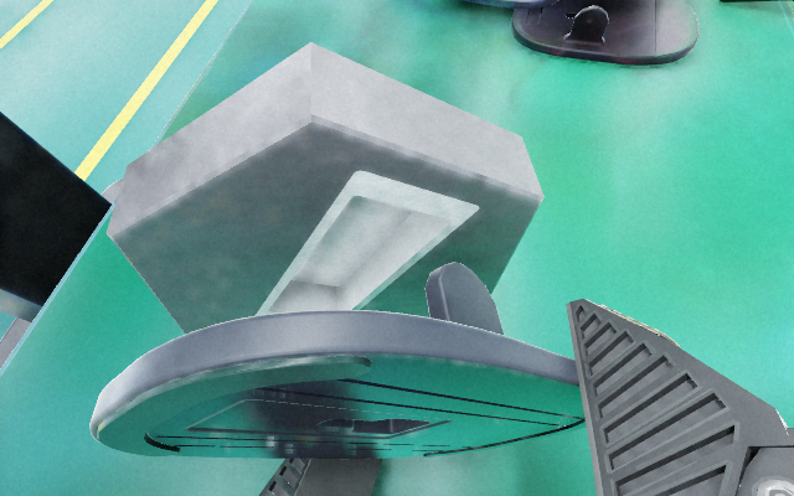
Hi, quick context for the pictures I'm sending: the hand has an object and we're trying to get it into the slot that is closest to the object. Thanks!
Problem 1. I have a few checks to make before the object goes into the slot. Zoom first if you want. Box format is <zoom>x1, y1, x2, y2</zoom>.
<zoom>200, 66, 630, 496</zoom>
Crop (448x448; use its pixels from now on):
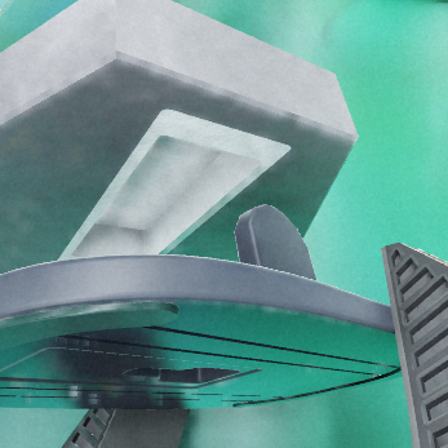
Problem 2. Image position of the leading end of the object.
[178, 257]
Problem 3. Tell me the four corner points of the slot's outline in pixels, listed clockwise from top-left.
[160, 133], [263, 161], [147, 263], [70, 256]
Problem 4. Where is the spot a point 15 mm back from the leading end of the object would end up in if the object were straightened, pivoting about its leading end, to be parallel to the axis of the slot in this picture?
[182, 315]
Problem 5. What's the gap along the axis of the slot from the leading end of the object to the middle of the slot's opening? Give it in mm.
14.3 mm
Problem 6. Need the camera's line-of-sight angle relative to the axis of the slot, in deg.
62.9
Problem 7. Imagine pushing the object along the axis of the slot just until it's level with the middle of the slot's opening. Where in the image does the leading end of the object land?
[174, 209]
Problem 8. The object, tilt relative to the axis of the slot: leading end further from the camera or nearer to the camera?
Further
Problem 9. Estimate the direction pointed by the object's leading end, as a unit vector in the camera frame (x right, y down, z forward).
[-0.11, -0.82, 0.56]
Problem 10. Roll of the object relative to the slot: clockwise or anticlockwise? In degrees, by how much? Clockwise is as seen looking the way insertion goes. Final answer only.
15.5° clockwise
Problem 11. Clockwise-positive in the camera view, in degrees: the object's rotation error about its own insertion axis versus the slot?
15.5°
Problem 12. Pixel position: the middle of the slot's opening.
[152, 216]
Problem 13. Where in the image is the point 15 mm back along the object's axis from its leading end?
[182, 314]
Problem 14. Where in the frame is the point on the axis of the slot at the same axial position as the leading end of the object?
[154, 263]
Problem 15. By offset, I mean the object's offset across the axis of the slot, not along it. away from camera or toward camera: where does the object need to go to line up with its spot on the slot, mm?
away from camera, 3.0 mm
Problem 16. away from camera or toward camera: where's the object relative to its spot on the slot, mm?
toward camera, 3.0 mm
